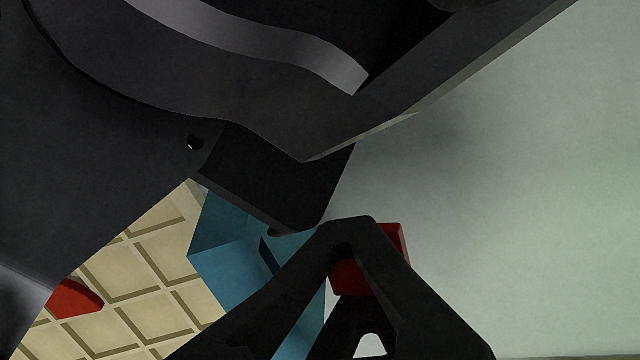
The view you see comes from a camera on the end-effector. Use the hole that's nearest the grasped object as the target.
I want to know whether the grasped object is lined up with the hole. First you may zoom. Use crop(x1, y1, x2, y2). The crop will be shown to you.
crop(210, 120, 450, 360)
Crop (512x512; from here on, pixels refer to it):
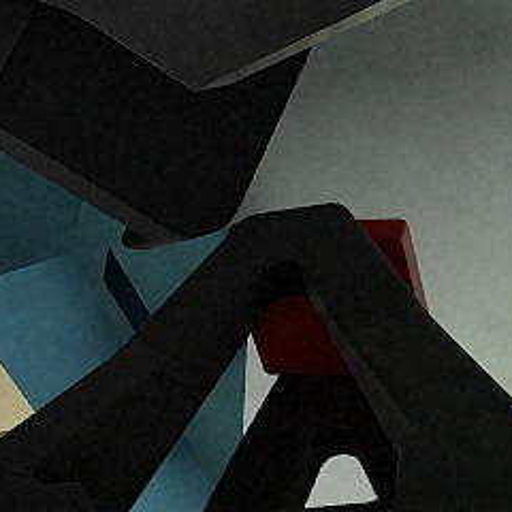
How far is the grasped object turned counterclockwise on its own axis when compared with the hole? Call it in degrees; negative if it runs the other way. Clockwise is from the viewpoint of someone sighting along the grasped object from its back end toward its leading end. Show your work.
Across its leading end, its midline runs from [224, 232] to [268, 365]
Matched to the hole, that would run from [223, 235] to [269, 363]
So it's rolled about 2° clockwise
Answer: -2
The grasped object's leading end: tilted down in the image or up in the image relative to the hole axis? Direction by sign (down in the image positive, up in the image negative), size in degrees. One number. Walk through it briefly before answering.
Leading end at [246, 301]
20 mm back along its center line: [383, 301]
If it were straight, that would be at [380, 262]
The difference has a component of 38.2 px down in the image
At about 7.38 px/mm, that's 38.2 / 7.38 = 5.2 mm
Its back end leans asin(5.2 / 20) = 15° that way, so its leading end points up in the image
Answer: -15
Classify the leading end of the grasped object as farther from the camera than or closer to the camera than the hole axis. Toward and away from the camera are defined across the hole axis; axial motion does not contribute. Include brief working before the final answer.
Leading end at [246, 301], hole at [147, 331]
Gap along the axis ≈ 17.2 mm
Pushed straight in, it lands at [138, 333]
Its miss has a component of 10.1 px closer to the camera
Scale that way ≈ 2.47 px/mm
Offset = 10.1 / 2.47 = 4.1 mm
Answer: closer
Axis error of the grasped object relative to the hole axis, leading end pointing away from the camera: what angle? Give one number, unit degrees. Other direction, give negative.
+6
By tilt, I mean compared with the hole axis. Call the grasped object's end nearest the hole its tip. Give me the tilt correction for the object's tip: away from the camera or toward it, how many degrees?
Toward the camera, 6°
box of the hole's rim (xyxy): [102, 246, 188, 411]
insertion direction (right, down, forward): [-0.92, 0.30, 0.25]
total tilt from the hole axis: 16 deg
